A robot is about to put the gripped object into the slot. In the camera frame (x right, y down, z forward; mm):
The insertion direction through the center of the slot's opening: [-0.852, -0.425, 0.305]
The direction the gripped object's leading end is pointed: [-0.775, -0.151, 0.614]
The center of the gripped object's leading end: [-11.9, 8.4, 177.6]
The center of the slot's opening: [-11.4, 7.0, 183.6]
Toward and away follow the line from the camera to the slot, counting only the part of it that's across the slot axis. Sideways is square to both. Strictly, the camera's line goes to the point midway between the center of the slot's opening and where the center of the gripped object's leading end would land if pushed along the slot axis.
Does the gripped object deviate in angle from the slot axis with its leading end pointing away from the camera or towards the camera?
Away
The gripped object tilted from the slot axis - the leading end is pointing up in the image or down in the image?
Down
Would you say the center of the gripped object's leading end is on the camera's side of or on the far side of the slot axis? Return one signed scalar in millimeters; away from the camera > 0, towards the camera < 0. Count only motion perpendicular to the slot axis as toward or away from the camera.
-6
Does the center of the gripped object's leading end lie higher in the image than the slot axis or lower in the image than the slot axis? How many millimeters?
2 mm lower
